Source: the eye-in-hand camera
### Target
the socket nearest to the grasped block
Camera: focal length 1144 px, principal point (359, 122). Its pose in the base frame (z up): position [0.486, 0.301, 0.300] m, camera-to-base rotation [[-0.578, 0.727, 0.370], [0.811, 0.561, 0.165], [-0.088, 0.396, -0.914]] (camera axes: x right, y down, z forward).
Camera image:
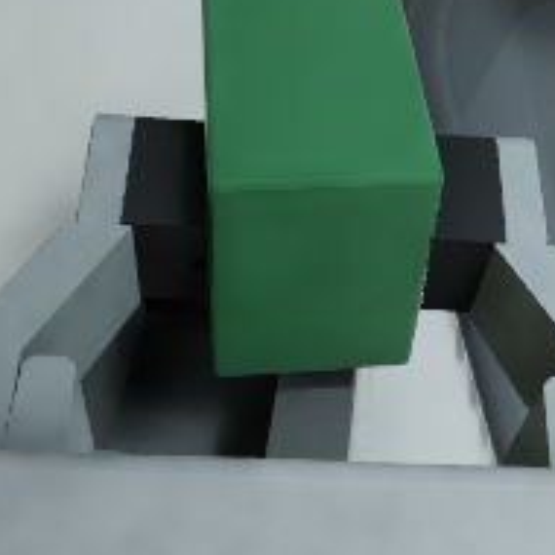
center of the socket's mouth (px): (191, 335)
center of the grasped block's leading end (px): (301, 261)
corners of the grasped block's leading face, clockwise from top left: (205, 168), (373, 162), (411, 367), (213, 380)
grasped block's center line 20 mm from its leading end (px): (306, 163)
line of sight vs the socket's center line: 36°
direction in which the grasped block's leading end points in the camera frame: [-0.07, 0.72, 0.69]
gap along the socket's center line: 13.7 mm
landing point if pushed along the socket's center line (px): (302, 318)
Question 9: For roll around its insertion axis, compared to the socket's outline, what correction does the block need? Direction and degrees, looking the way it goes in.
Clockwise 12°
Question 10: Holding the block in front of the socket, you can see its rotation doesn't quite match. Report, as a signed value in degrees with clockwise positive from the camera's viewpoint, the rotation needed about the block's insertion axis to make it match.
+12 degrees
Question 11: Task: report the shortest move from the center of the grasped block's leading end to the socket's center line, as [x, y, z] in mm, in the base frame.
[9.9, -12.5, 4.6]
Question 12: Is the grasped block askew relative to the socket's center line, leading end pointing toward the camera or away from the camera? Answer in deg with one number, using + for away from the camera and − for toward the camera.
0
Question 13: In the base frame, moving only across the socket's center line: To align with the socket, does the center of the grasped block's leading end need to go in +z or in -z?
+z
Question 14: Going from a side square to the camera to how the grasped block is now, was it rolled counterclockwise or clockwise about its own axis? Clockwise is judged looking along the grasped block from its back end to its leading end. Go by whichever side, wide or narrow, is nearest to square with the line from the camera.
counterclockwise
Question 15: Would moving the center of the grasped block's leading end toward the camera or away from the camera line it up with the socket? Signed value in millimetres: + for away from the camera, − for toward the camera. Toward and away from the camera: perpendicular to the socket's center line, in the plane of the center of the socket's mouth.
-1.0
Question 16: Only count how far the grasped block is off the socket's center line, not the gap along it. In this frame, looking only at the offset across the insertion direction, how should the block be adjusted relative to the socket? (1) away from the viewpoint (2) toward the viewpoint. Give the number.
2
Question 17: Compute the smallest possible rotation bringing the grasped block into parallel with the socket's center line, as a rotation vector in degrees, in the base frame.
[1, 1, 3]
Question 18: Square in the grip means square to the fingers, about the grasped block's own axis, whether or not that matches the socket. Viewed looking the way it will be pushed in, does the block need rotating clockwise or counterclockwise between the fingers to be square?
clockwise
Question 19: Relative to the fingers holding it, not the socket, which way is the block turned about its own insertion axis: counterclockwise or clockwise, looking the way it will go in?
Counterclockwise
